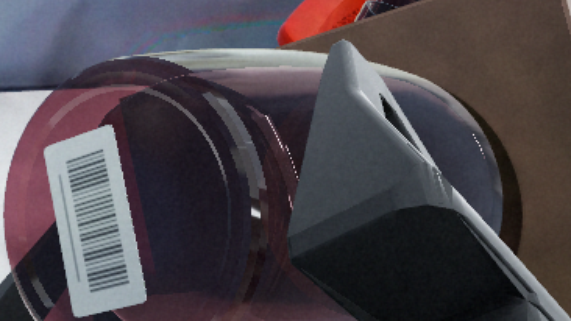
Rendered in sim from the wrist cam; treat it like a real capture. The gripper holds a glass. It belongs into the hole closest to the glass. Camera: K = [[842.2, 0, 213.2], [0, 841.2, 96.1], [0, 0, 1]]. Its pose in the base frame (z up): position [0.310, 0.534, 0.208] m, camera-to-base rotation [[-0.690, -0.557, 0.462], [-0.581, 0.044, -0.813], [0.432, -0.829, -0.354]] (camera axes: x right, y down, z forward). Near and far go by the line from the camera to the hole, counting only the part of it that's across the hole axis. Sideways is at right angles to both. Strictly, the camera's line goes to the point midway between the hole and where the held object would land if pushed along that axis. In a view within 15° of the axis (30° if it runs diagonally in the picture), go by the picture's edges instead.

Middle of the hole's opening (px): [390, 204]
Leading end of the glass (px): [368, 197]
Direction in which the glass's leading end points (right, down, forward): [0.50, 0.08, 0.86]
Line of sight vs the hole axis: 26 degrees
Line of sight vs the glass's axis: 19 degrees
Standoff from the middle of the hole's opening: 12.8 mm
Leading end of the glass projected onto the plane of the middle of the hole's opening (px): [386, 191]
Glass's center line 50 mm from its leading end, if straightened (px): [279, 225]
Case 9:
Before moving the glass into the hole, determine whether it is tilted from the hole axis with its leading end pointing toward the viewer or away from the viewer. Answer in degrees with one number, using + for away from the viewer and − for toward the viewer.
8
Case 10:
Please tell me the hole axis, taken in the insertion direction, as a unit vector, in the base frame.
[0.00, -1.00, 0.00]
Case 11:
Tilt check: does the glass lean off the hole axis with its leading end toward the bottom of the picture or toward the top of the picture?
Down
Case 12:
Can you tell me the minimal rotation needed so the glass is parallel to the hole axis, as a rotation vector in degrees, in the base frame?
[-9, 0, -1]
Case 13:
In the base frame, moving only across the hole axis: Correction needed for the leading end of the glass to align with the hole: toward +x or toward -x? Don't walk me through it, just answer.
-x
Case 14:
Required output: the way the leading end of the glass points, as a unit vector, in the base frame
[0.01, -0.99, -0.16]
